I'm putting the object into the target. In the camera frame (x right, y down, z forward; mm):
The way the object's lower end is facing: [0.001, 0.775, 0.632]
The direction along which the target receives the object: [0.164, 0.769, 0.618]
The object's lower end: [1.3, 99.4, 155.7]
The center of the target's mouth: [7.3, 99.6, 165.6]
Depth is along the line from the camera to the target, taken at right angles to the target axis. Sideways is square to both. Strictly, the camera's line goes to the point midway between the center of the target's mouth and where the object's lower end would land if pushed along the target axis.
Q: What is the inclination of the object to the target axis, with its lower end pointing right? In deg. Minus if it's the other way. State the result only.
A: -9
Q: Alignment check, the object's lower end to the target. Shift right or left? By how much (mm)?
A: Right, 7 mm
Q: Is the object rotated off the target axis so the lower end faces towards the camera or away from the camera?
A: Away
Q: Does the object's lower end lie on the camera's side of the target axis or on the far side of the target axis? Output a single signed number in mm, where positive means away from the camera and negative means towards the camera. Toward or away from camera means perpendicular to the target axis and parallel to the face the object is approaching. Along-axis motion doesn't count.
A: -5
